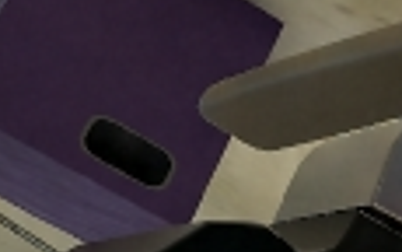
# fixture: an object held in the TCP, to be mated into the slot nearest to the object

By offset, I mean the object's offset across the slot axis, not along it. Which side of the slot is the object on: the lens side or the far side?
the far side
